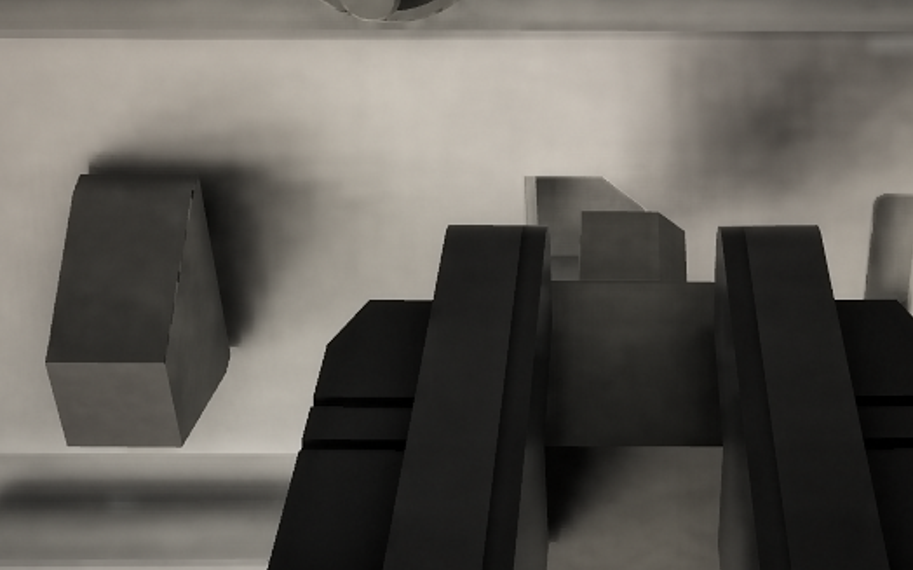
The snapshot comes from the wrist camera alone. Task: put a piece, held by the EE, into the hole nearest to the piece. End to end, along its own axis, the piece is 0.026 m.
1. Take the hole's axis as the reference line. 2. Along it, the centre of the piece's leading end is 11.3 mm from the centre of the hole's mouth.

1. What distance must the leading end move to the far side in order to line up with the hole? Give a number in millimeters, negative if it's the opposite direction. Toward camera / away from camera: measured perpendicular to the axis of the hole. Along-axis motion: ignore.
7.2

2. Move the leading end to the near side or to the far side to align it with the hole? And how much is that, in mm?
7.2 mm to the far side

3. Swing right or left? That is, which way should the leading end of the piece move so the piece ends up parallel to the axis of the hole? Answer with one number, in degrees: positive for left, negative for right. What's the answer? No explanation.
-1

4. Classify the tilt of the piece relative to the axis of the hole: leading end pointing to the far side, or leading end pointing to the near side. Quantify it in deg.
1° to the near side
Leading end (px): [631, 288]
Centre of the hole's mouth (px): [586, 259]
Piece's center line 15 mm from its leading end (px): [631, 430]
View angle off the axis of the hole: 42°
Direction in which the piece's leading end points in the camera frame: [-0.02, -0.62, 0.79]
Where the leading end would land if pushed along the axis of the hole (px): [632, 198]
